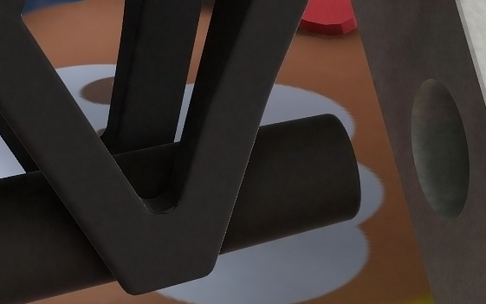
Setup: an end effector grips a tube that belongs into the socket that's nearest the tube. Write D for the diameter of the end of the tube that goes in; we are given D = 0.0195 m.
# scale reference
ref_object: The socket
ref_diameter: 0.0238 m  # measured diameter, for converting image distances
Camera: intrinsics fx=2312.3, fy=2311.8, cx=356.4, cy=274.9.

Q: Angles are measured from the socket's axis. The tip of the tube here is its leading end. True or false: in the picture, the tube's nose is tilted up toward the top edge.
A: True

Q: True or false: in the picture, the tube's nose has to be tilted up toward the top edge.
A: False

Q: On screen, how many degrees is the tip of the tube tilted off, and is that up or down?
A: 4°, up

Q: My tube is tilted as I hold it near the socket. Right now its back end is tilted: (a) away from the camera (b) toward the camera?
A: a
